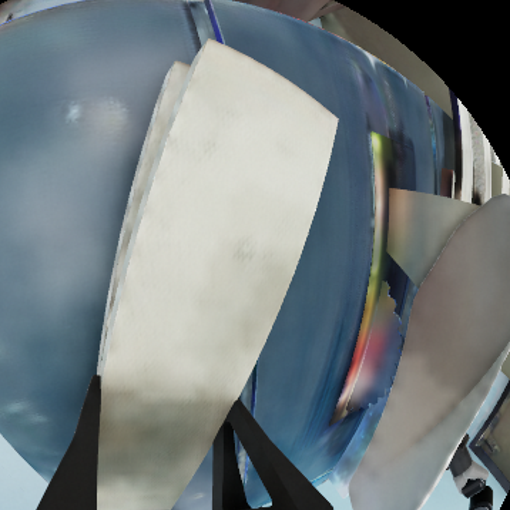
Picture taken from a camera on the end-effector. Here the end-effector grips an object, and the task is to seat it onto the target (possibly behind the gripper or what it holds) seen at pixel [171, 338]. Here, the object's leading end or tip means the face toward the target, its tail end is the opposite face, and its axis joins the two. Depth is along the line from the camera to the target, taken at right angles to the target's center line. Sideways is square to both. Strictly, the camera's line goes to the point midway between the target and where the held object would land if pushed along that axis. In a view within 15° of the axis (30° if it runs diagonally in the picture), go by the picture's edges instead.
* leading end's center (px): x=176, y=346
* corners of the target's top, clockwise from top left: x=174, y=58, x=299, y=118, x=169, y=475, x=89, y=476
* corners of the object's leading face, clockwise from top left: x=194, y=57, x=314, y=125, x=165, y=491, x=82, y=490
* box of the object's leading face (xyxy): [82, 57, 314, 491]
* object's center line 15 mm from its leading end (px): x=186, y=365
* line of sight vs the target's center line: 33°
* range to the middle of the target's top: 12.0 cm
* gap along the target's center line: 8.8 mm
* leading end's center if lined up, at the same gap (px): x=176, y=348
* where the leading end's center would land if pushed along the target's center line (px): x=171, y=336
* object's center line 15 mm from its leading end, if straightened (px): x=186, y=366

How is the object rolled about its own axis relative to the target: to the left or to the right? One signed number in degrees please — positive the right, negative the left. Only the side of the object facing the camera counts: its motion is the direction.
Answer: 3

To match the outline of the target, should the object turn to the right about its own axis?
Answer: no

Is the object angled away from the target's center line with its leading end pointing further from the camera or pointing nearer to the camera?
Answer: further

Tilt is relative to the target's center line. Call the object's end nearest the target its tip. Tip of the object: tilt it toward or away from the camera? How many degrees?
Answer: Toward, 3°
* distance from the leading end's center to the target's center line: 0.8 mm
